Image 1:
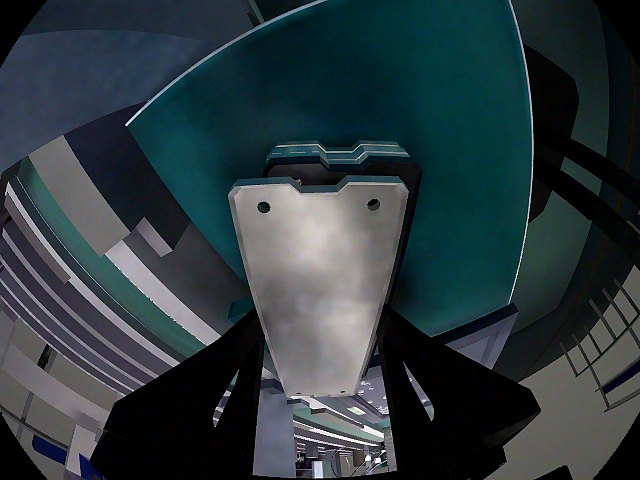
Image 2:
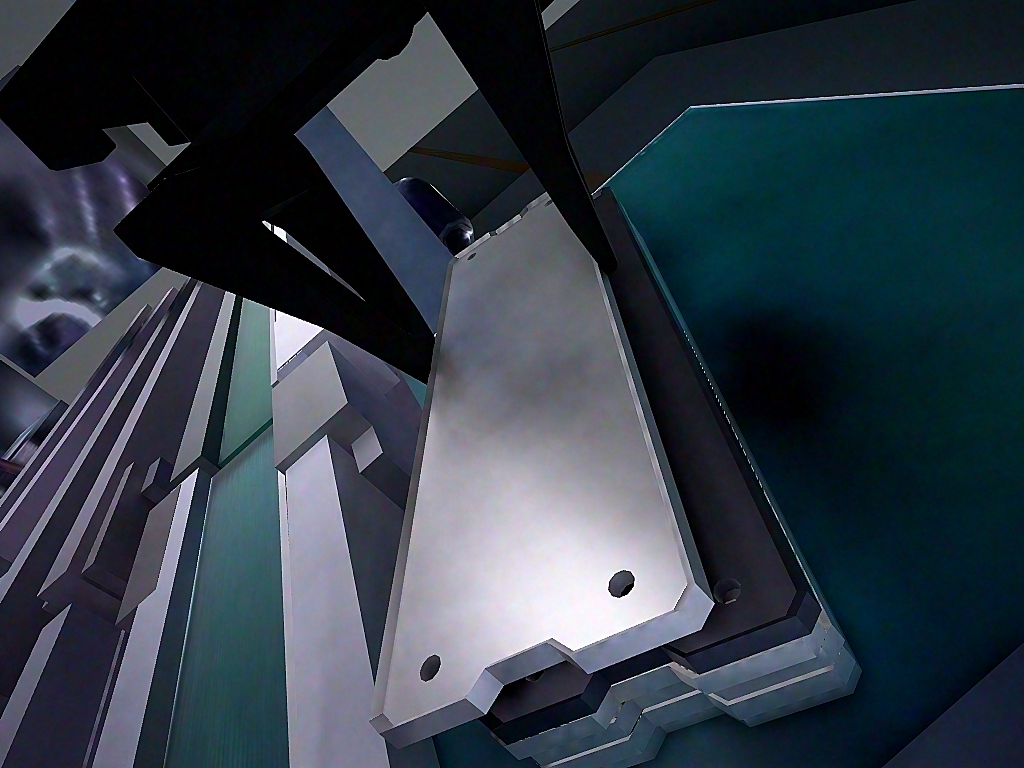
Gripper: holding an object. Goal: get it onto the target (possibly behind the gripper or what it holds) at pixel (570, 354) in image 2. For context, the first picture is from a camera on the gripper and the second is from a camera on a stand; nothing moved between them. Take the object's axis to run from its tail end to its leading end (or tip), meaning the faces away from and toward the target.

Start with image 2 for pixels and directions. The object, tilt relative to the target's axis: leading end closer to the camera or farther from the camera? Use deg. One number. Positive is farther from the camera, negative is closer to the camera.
-1
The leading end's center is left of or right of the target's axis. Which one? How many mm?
9.6 mm left
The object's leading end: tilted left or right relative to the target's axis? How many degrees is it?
0 degrees
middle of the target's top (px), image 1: (337, 321)
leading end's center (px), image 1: (320, 338)
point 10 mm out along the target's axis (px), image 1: (339, 337)
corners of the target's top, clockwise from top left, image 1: (260, 161), (424, 161), (365, 376), (298, 380)
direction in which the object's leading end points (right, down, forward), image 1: [-0.04, -0.59, 0.81]
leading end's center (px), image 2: (520, 355)
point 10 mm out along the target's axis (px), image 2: (548, 325)
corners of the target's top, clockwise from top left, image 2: (486, 268), (611, 185), (823, 613), (478, 743)
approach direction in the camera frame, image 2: [0.57, 0.66, 0.48]
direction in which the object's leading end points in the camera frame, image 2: [0.58, 0.67, 0.47]
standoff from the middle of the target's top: 8.6 mm
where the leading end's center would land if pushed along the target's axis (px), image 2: (539, 378)
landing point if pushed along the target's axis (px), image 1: (319, 324)
